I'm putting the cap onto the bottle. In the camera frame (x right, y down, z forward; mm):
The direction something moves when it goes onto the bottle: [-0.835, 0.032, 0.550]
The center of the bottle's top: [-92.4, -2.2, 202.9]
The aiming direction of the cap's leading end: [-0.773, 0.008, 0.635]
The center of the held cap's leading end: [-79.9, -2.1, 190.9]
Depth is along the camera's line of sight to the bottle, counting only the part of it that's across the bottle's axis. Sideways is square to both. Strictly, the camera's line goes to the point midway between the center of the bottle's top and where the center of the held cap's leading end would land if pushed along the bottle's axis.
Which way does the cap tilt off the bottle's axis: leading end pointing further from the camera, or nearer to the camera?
Further
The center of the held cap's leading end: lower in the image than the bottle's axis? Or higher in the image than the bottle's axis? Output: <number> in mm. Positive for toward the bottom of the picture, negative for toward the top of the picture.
0.5
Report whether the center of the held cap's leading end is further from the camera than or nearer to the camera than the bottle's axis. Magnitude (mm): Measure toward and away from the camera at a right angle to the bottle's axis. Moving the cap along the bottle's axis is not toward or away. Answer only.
3.2 mm nearer
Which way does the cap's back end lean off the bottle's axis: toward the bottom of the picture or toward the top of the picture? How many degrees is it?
0.9° down
